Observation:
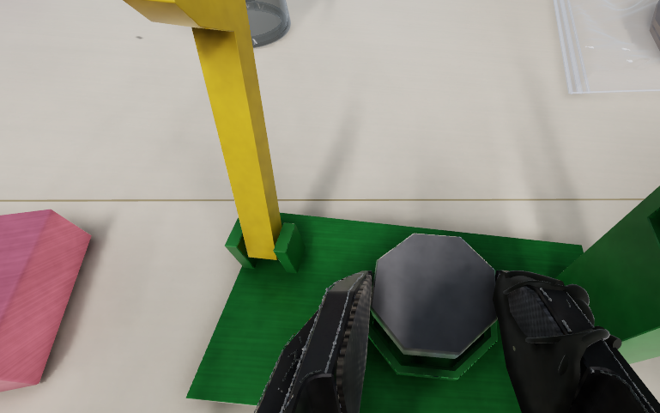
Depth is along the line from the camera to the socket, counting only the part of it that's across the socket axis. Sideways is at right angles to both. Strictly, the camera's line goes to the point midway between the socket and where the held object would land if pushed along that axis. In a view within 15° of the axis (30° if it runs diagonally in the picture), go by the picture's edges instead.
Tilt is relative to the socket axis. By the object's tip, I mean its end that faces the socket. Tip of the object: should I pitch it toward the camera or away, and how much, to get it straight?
Toward, 5°
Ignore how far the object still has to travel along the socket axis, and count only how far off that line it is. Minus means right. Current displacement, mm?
0.7 mm
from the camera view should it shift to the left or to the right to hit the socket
to the right
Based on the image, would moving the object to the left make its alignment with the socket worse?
Yes
